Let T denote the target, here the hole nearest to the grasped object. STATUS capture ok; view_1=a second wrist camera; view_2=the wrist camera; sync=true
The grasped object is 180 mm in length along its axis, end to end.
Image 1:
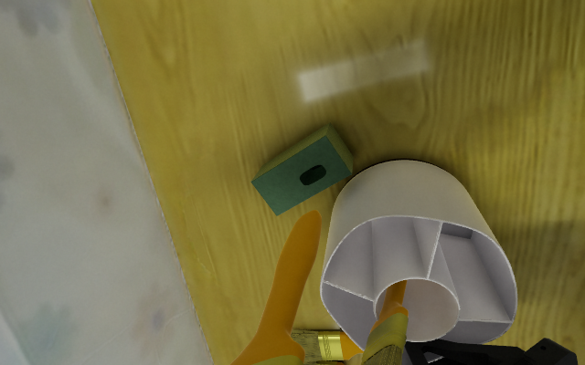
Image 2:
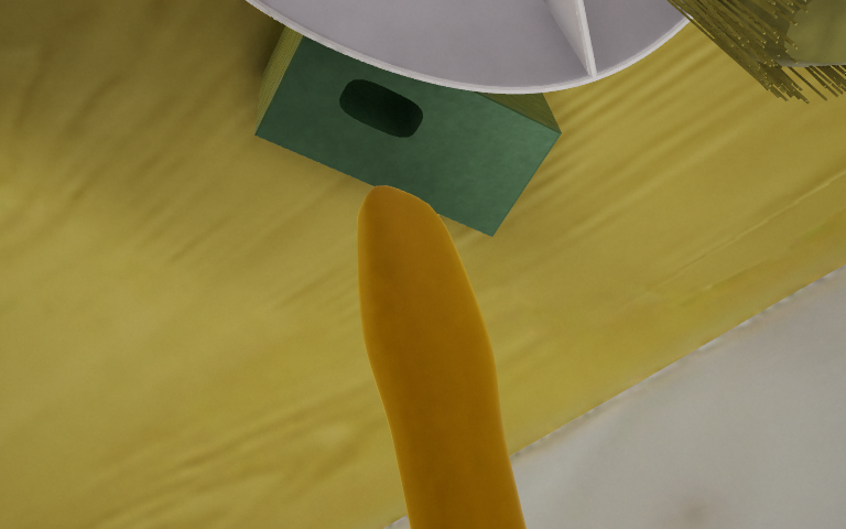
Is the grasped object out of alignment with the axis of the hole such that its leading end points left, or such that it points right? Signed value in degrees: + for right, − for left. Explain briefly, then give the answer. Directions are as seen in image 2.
Leading end at [397, 199]
50 mm back along its center line: [431, 355]
If it were straight, that would be at [419, 353]
The difference has a component of 11.5 px right
At about 6.21 px/mm, that's 11.5 / 6.21 = 1.9 mm
Its rear end leans asin(1.9 / 50) = 2° that way, so its leading end points left
Answer: -2
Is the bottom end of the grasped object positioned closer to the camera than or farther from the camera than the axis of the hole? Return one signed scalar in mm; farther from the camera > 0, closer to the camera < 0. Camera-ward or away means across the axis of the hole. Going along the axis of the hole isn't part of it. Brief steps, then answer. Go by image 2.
Image 2: leading end at [397, 199], hole at [381, 109]
Image 1: leading end at [310, 214], hole at [312, 175]
Let g be the gap along the axis, d the offset away from image 2's camera, and s the offset to the right in image 2
s ≈ 0.6 mm
In image 2 it looks 18.4 mm out along the axis: 0.42 g + 0.91 d = 18.4
In image 1 it looks 6.7 mm across the axis (right is positive): -1.0 d - 0.07 s = 6.7
Solving: g = 58.4 mm, d = -6.7 mm
Answer: -6.7
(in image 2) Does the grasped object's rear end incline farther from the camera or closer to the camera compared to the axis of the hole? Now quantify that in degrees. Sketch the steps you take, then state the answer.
If it were straight, the grasped object would be seen about 30° from end-on
It's seen about 31° from end-on
Its rear end leans 31 - 30 = 1° farther from the camera, so its leading end points closer to the camera
Answer: farther, 1°
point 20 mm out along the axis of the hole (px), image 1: [309, 185]
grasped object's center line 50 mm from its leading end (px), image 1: [295, 262]
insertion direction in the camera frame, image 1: [0.18, -0.39, 0.90]
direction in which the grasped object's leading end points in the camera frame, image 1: [0.20, -0.42, 0.89]
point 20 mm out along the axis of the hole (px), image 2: [386, 143]
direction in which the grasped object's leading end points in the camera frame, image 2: [-0.13, -0.56, 0.82]
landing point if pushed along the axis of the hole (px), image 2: [380, 84]
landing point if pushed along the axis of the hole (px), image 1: [320, 179]
